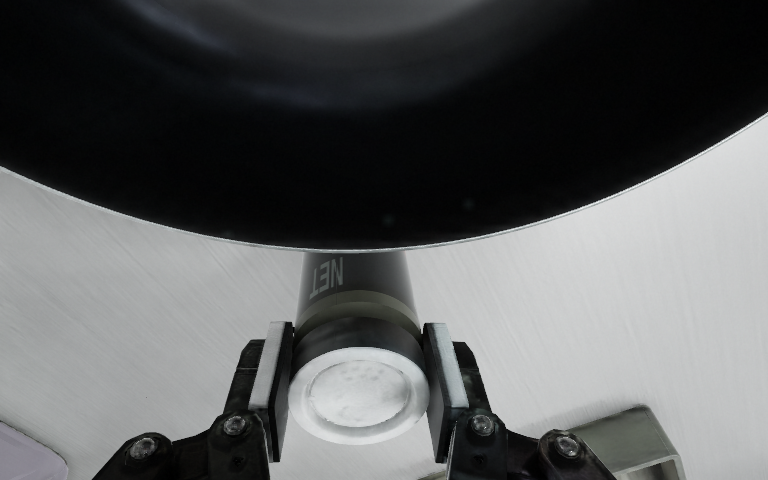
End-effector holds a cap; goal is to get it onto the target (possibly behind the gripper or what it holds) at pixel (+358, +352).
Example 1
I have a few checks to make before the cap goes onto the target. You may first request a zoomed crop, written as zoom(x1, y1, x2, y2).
zoom(180, 200, 460, 480)
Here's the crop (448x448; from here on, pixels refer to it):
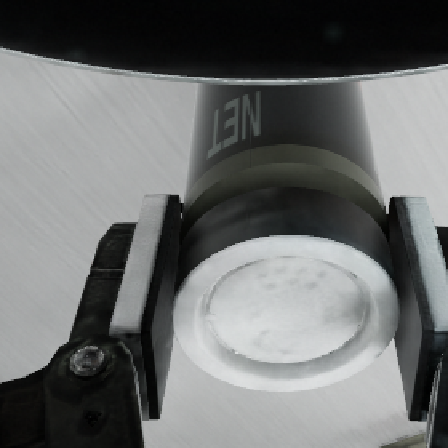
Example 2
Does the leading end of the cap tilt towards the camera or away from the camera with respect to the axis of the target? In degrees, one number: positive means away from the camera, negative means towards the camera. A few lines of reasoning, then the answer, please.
Leading end at [285, 267]
10 mm back along its center line: [286, 309]
If it were straight, that would be at [286, 309]
The difference has a component of 0.5 px towards the camera
At about 3.69 px/mm, that's 0.5 / 3.69 = 0.1 mm
Its tail end leans asin(0.1 / 10) = 1° that way, so its leading end points away from the camera
So: 1
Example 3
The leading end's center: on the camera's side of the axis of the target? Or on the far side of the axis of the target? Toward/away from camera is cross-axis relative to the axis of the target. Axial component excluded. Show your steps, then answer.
Leading end at [285, 267], target at [285, 243]
Gap along the axis ≈ 3.6 mm
Pushed straight on, it lands at [284, 253]
Its miss has a component of 10.1 px away from the camera
Scale that way ≈ 3.65 px/mm
Offset = 10.1 / 3.65 = 2.8 mm
So: far side
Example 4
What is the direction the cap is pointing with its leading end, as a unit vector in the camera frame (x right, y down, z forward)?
[-0.06, -0.54, 0.84]
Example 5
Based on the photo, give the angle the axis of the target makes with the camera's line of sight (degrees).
46°
